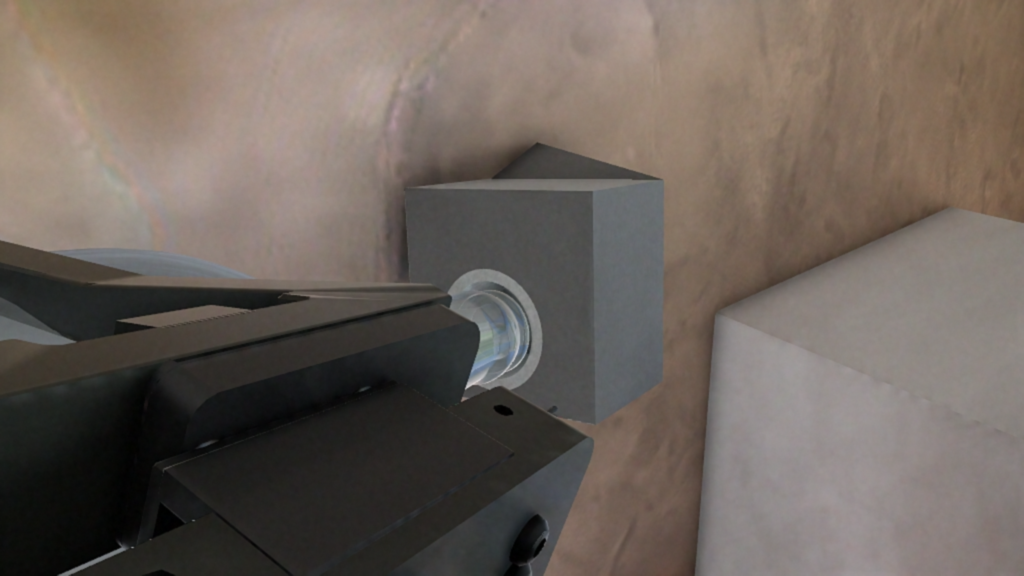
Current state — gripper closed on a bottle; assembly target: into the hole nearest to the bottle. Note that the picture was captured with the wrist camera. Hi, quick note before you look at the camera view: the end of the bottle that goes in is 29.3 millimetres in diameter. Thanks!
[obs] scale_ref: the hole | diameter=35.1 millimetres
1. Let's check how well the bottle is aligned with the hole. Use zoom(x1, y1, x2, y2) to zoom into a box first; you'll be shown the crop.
zoom(370, 210, 610, 450)
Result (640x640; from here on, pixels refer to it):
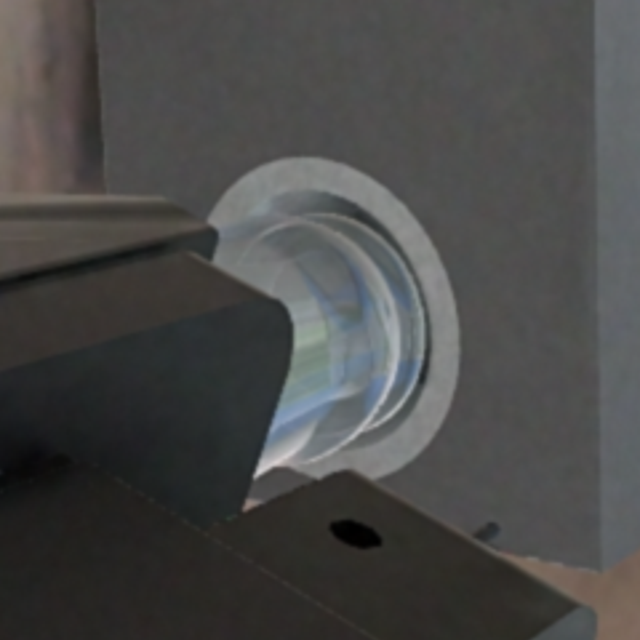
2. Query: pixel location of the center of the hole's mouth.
(319, 321)
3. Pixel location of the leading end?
(337, 322)
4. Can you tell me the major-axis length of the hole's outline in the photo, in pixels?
267 px
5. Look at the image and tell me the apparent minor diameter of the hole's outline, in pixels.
206 px
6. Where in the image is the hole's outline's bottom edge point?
(366, 447)
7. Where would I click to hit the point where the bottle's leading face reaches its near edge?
(424, 290)
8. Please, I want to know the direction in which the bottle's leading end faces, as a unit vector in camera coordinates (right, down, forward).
[0.52, -0.11, 0.85]
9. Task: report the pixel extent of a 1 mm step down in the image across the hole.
7.6
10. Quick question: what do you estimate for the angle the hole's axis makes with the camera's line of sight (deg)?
39°
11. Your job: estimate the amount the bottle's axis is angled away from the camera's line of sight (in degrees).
34°
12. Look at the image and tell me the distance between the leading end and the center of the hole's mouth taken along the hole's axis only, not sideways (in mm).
13.7 mm
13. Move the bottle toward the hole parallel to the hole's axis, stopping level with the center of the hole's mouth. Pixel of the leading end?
(400, 298)
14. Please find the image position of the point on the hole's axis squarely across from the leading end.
(254, 345)
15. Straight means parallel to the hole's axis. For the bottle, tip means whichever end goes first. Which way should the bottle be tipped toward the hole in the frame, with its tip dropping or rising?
rising
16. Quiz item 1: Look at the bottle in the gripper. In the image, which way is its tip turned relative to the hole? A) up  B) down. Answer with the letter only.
B
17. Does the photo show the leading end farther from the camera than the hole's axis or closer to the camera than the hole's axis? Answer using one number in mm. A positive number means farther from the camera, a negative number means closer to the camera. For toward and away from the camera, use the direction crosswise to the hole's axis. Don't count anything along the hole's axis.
-13.8
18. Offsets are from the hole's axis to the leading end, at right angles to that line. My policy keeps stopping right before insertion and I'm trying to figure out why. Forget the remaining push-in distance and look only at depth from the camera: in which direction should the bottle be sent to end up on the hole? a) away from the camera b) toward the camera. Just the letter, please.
a
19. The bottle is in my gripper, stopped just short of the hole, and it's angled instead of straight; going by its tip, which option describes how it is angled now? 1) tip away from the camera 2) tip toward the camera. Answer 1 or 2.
1
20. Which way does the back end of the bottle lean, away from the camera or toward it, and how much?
Toward the camera, 5 degrees.
